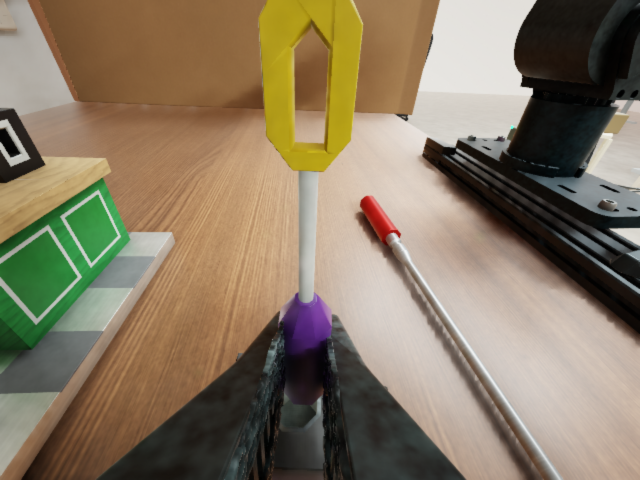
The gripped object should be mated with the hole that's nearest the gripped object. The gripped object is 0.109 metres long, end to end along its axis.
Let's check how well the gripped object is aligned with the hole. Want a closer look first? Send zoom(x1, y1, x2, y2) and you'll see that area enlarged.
zoom(220, 270, 400, 450)
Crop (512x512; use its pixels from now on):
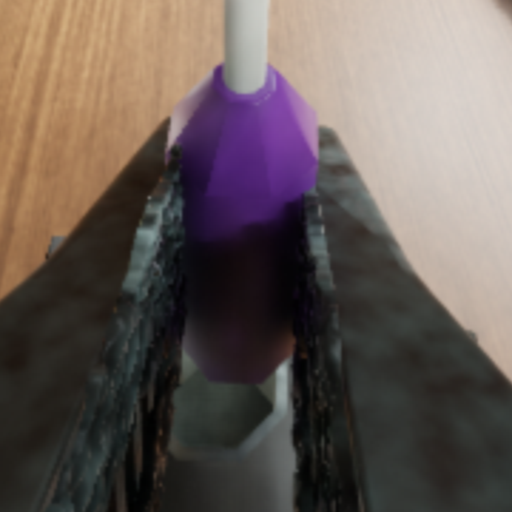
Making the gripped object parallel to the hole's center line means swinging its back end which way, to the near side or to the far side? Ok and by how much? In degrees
1° to the near side
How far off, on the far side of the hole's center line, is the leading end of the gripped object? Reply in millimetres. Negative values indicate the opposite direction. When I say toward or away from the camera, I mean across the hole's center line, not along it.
1.8
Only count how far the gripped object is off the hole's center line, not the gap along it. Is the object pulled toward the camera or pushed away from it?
pushed
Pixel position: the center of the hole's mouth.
[215, 377]
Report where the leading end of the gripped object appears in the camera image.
[239, 328]
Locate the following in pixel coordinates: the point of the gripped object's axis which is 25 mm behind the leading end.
[242, 211]
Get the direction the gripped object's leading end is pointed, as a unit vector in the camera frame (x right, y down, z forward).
[-0.04, 0.83, 0.56]
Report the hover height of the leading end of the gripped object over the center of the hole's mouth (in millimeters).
9.3
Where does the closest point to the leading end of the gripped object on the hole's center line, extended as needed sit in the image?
[215, 343]
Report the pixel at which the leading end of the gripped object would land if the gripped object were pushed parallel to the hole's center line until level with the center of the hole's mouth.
[238, 362]
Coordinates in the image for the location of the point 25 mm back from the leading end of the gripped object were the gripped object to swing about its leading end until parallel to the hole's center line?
[242, 215]
